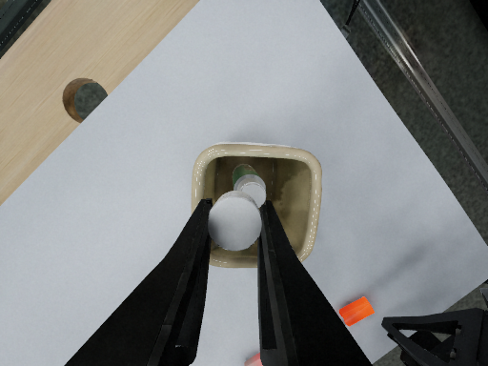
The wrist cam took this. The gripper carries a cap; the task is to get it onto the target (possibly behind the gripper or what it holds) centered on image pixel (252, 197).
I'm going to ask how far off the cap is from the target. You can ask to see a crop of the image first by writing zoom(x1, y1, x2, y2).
zoom(190, 140, 300, 250)
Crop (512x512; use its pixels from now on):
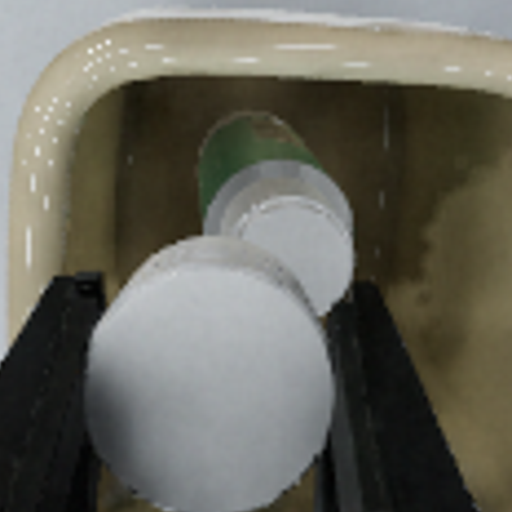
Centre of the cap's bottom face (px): (214, 337)
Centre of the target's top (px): (291, 266)
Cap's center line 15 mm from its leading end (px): (211, 367)
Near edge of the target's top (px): (278, 207)
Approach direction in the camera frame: [-0.07, -0.20, 0.98]
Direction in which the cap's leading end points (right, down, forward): [-0.02, -0.07, 1.00]
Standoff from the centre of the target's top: 20 mm
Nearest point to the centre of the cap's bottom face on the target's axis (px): (309, 311)
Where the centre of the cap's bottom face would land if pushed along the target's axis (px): (210, 288)
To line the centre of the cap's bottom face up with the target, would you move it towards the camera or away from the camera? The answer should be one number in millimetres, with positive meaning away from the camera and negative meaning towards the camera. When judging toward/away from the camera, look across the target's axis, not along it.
0
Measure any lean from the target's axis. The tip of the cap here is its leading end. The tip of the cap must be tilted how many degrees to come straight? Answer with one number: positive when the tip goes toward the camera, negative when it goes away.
+8.1°
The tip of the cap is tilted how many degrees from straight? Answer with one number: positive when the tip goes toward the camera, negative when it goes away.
-8.1°
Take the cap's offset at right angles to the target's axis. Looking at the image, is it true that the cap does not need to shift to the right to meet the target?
No
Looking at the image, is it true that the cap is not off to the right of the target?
Yes
